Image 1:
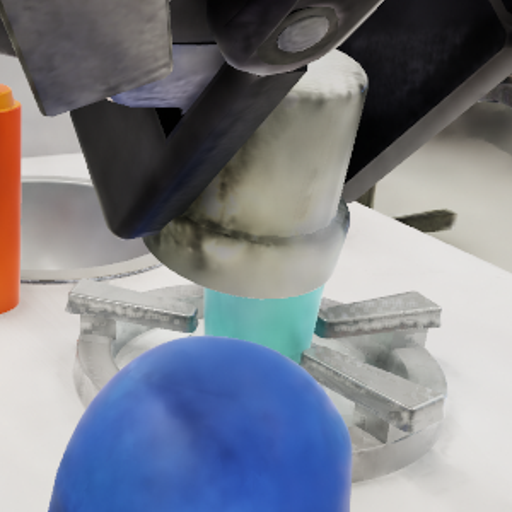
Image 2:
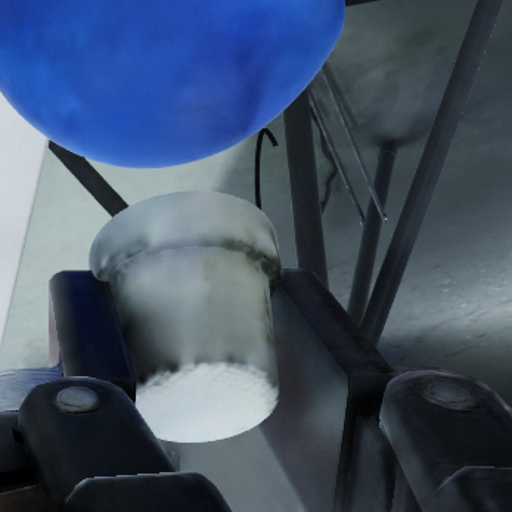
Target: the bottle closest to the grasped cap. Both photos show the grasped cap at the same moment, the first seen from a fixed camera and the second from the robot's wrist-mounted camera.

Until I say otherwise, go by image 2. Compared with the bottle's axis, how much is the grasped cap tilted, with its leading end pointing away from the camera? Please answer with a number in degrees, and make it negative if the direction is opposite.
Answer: 12.9

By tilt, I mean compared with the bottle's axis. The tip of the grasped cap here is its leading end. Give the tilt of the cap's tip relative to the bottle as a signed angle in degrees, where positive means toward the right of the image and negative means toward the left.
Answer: -2.9°

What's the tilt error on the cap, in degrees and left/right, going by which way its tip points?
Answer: 2.9° left

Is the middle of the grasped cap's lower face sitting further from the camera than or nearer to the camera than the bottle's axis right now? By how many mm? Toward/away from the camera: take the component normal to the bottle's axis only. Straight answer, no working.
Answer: Nearer, 1.6 mm

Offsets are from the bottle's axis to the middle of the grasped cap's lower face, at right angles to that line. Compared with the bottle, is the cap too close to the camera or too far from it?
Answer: Too close

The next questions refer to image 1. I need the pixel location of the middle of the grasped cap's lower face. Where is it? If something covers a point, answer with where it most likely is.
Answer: (236, 241)

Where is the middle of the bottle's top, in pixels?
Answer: (213, 358)

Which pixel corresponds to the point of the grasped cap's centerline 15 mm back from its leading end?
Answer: (263, 137)

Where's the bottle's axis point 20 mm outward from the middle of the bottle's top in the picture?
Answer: (227, 221)

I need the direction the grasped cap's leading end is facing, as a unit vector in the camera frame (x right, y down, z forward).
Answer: [-0.11, 0.82, 0.56]

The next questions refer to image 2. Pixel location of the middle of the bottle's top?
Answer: (177, 144)

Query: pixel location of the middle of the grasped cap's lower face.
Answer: (181, 251)

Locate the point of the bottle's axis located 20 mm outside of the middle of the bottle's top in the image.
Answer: (185, 272)

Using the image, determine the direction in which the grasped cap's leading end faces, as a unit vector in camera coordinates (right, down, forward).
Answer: [-0.01, -0.83, 0.55]

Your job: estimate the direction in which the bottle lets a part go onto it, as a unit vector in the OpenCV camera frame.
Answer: [0.00, -0.94, 0.35]

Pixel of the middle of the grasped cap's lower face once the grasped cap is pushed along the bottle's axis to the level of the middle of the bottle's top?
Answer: (174, 139)

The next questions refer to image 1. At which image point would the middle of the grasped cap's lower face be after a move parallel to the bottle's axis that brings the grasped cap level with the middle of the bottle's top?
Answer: (223, 362)
